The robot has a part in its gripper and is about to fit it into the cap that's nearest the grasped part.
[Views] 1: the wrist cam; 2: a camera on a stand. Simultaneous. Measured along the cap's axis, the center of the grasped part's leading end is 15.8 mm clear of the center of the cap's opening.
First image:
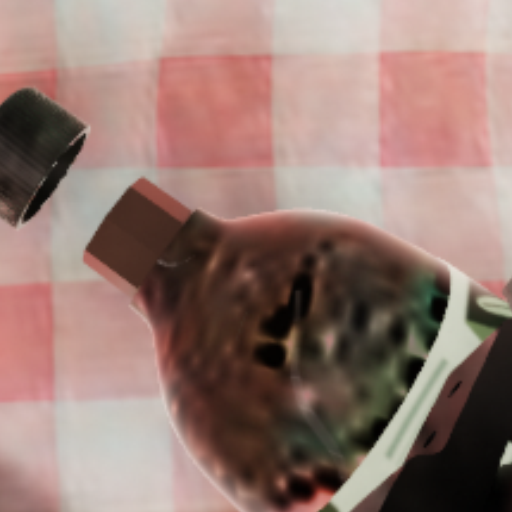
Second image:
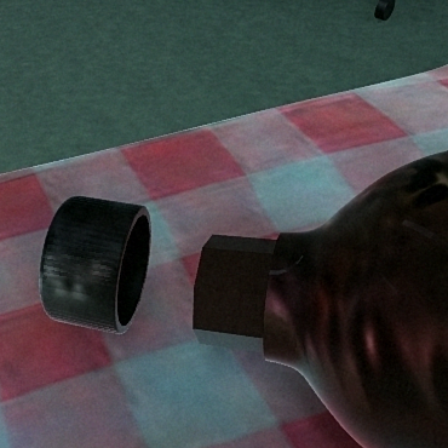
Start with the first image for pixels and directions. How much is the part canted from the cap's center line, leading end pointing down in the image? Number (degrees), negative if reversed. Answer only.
-1
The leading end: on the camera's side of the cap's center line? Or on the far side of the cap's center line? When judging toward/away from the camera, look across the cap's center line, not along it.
Far side
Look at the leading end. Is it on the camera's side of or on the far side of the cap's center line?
Far side
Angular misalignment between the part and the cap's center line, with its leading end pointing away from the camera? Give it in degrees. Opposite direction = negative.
7
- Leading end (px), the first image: [112, 218]
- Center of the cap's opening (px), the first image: [54, 178]
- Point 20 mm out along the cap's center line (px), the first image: [127, 229]
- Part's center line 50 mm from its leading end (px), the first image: [304, 357]
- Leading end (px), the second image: [205, 289]
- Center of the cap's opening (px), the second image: [134, 270]
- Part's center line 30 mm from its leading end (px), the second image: [357, 305]
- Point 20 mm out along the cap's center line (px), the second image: [226, 287]
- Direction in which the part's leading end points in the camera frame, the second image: [-0.91, -0.11, 0.40]
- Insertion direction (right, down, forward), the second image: [-0.93, -0.18, 0.31]
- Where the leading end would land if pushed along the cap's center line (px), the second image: [134, 275]
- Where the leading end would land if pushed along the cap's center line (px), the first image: [55, 178]
